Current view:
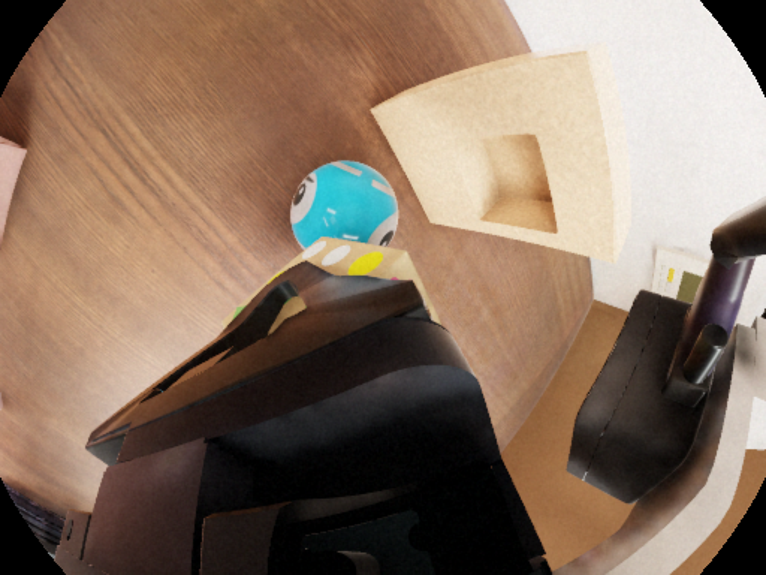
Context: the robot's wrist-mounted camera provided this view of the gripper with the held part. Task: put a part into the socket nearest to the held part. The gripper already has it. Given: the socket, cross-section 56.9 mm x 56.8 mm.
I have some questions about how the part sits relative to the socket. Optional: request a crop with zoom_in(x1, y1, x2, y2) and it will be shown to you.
zoom_in(240, 40, 640, 440)
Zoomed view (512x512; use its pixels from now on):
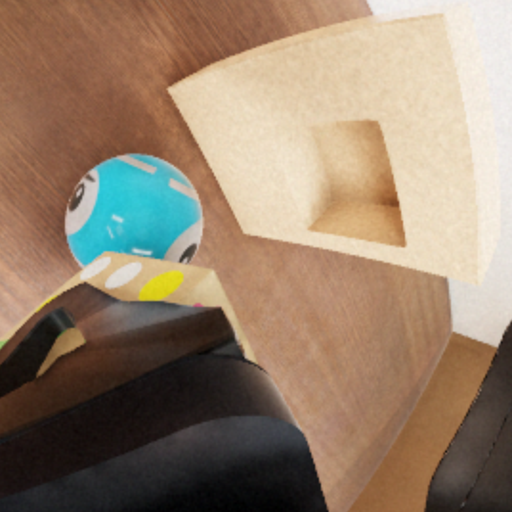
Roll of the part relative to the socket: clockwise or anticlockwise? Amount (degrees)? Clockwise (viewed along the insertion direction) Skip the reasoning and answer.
anticlockwise, 1°
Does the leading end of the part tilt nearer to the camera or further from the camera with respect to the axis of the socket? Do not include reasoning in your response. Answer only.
further
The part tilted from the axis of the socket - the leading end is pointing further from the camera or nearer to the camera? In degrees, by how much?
further, 6°
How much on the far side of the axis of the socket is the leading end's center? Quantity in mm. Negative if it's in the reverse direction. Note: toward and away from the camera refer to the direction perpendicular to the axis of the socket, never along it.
-5
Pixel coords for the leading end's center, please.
(191, 328)
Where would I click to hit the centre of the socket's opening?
(336, 184)
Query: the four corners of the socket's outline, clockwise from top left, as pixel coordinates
(264, 128), (378, 119), (407, 249), (306, 230)
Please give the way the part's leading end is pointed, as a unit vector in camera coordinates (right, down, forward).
[0.68, -0.64, 0.35]
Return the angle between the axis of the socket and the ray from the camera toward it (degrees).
45°
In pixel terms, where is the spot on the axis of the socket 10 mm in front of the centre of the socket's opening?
(324, 196)
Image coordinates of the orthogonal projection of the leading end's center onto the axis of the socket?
(189, 332)
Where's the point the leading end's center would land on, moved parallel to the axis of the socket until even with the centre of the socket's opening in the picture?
(342, 177)
